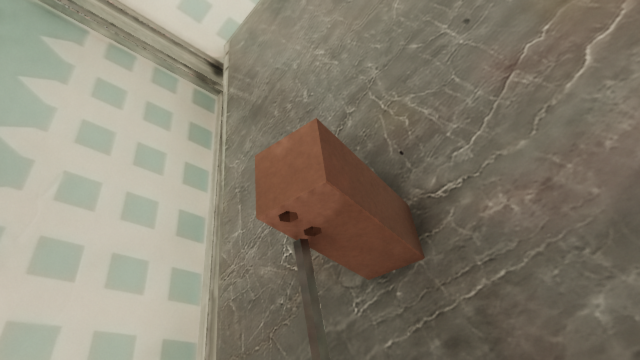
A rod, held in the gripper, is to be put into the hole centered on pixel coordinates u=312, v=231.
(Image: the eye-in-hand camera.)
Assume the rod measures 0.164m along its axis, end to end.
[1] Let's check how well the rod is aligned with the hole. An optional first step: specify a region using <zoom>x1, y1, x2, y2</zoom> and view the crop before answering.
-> <zoom>230, 210, 370, 350</zoom>
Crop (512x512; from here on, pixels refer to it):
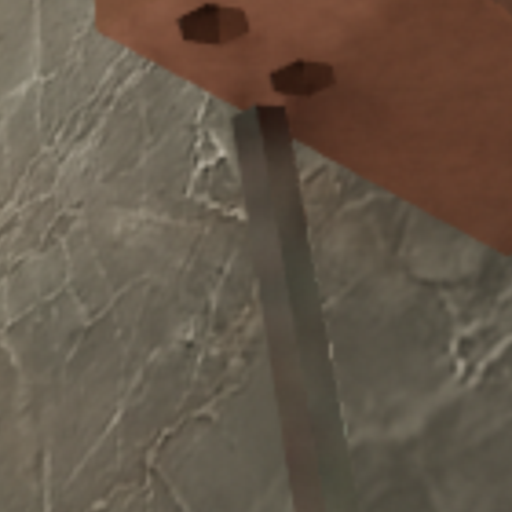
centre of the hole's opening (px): (302, 78)
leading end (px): (260, 119)
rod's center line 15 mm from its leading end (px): (289, 287)
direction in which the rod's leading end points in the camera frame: [-0.18, -0.77, 0.62]
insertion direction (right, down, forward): [-0.12, -0.79, 0.61]
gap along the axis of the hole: 5 mm
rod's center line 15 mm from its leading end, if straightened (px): (276, 290)
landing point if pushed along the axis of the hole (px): (255, 72)
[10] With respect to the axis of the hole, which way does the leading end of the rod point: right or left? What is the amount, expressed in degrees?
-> 3.8° left
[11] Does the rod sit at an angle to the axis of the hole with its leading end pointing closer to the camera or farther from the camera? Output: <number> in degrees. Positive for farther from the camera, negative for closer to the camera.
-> 1.0
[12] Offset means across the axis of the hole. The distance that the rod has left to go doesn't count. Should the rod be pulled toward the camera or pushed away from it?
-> pushed
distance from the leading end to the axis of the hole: 4 mm
